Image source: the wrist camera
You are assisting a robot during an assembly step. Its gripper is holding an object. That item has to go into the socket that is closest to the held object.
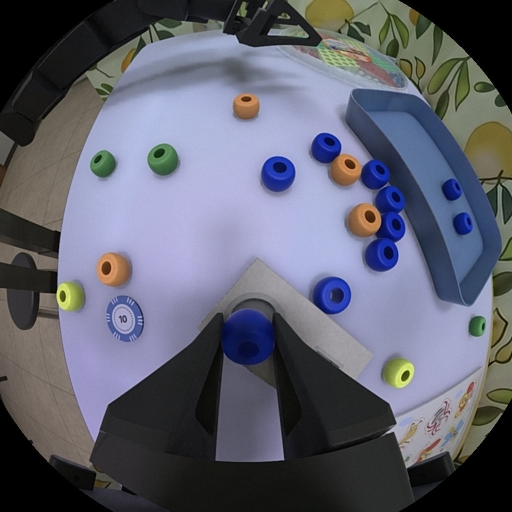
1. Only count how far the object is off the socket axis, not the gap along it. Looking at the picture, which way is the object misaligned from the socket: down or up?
Up

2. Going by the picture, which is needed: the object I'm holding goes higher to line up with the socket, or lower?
lower

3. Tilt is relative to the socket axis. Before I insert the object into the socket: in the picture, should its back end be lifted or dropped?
Lifted

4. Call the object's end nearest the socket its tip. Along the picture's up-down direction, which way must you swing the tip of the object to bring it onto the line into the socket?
Downward

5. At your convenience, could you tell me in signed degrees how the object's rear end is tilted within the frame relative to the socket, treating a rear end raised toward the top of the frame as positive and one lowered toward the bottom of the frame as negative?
-25°

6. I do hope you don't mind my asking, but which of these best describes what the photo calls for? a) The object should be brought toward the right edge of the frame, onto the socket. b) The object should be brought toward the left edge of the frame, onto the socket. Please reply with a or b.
a

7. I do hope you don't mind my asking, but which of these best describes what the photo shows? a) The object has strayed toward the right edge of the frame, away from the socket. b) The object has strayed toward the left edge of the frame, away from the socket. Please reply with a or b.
b

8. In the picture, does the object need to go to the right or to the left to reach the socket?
It needs to go to the right.
